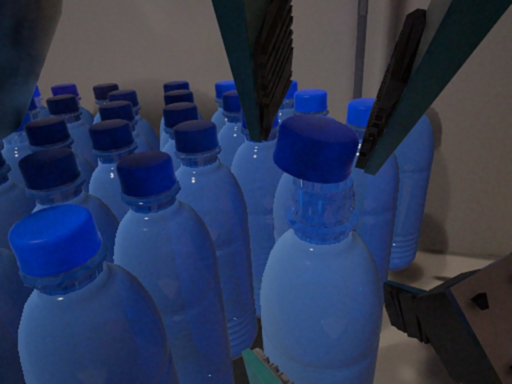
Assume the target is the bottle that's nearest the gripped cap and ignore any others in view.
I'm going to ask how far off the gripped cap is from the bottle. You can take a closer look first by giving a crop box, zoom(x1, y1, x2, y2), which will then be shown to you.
zoom(220, 90, 380, 250)
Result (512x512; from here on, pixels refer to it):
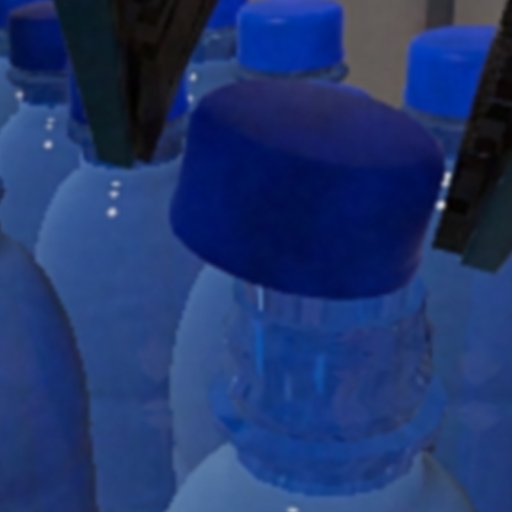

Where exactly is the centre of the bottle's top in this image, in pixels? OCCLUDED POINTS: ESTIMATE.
(327, 287)

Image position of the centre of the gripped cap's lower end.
(292, 234)

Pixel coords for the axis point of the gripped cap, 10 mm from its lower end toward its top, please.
(313, 154)

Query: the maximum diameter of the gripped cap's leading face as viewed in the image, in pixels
256 px

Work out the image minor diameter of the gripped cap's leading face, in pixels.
108 px

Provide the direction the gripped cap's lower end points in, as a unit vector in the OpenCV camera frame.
[-0.15, 0.84, 0.52]

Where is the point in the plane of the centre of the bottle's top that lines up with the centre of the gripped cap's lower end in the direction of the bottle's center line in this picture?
(292, 321)

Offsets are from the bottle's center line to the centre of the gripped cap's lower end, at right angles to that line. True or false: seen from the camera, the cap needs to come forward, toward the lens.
False

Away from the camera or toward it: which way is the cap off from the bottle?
toward

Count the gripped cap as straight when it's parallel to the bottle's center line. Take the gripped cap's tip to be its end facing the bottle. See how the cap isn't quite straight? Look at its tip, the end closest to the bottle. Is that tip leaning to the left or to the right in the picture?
Left

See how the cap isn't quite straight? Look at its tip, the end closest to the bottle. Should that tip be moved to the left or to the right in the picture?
Right
